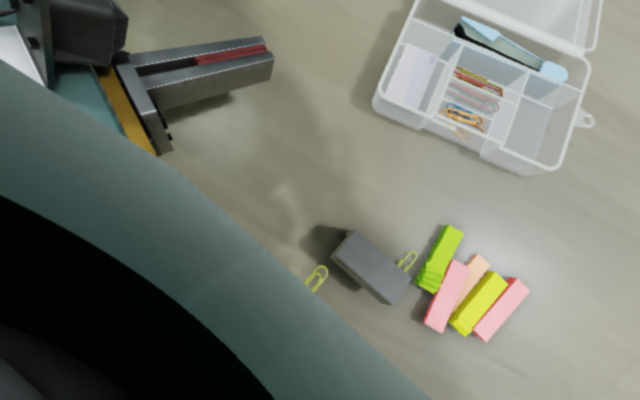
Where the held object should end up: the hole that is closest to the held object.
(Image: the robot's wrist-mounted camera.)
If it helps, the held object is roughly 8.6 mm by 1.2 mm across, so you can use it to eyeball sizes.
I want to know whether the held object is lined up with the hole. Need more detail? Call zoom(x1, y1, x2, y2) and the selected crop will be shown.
zoom(290, 200, 390, 300)
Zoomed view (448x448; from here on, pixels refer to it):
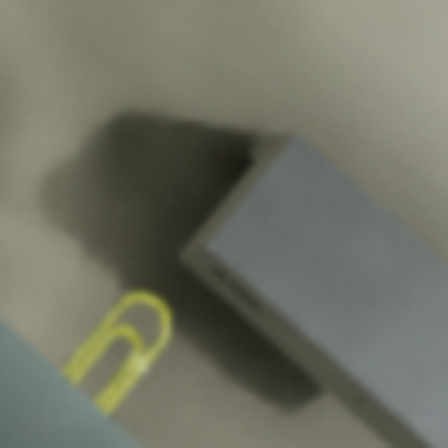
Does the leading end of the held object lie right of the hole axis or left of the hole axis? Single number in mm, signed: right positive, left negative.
-7.6
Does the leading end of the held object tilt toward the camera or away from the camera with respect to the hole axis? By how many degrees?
6 degrees toward
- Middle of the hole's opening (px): x=237, y=290
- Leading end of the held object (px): x=160, y=299
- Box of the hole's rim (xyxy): [212, 268, 262, 312]
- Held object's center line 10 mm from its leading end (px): x=113, y=356
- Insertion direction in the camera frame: [0.64, -0.69, 0.34]
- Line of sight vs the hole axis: 78 degrees
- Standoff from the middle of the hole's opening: 8.4 mm
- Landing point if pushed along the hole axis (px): x=197, y=253
